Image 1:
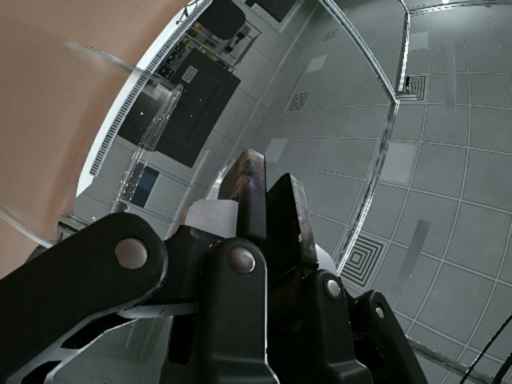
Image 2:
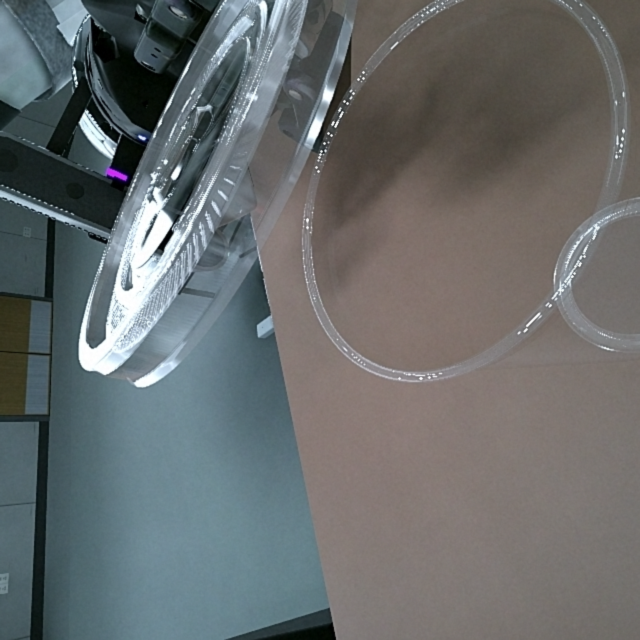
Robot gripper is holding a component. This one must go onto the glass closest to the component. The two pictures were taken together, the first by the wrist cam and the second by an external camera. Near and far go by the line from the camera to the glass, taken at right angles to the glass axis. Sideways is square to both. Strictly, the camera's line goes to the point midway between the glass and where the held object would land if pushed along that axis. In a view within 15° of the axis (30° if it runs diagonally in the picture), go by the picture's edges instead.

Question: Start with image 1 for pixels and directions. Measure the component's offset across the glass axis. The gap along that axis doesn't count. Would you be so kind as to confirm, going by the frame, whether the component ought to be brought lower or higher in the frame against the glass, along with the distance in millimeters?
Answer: Higher, 20.0 mm
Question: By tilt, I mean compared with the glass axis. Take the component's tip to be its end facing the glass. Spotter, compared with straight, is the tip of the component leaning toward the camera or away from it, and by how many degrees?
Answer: Away from the camera, 14°
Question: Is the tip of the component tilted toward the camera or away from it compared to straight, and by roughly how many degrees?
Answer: Away from the camera, 14°
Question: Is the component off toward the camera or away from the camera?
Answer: toward the camera
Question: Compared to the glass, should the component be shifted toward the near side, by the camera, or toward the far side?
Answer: Toward the far side, 1.4 mm.
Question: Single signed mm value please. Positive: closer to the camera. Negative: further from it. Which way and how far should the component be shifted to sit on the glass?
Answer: -1.4
